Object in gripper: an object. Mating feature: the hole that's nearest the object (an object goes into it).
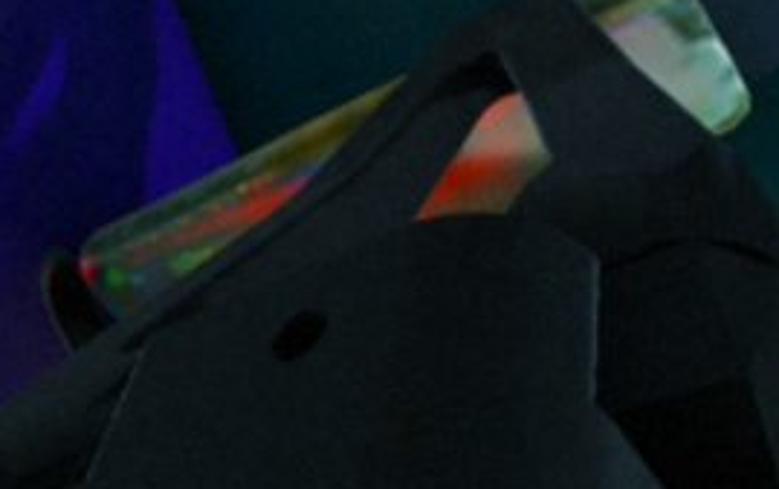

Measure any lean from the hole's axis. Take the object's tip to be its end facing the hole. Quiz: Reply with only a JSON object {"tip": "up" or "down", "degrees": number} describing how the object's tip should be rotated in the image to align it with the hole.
{"tip": "up", "degrees": 17}
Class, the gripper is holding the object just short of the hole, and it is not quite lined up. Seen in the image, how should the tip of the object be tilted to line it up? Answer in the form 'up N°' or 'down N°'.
up 17°
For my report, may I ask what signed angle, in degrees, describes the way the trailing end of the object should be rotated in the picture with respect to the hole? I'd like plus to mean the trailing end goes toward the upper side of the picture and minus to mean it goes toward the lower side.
-17°
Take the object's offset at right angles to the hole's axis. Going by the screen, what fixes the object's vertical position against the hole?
Bring it lower
